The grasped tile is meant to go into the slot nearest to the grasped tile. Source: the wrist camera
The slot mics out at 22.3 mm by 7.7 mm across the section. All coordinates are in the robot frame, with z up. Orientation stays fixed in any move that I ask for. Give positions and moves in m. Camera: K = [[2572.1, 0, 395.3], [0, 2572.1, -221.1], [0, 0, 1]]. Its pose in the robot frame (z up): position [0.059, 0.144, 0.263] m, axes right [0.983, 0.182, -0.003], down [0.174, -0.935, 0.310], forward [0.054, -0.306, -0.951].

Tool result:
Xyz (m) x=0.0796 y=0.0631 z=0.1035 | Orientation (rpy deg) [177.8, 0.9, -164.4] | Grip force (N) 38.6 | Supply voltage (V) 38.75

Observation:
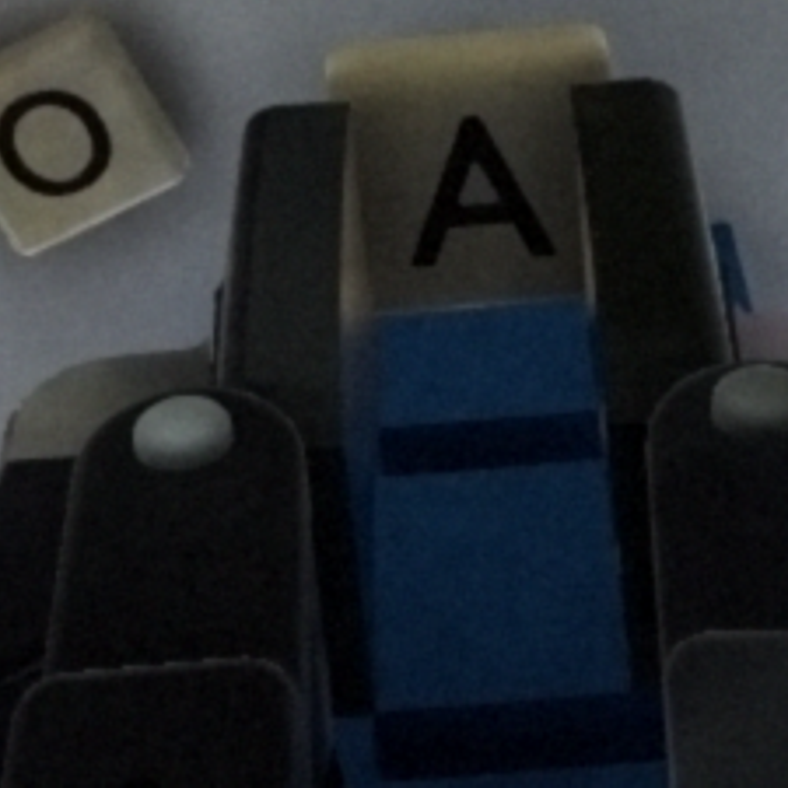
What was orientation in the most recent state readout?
[177.8, 0.9, -164.4]
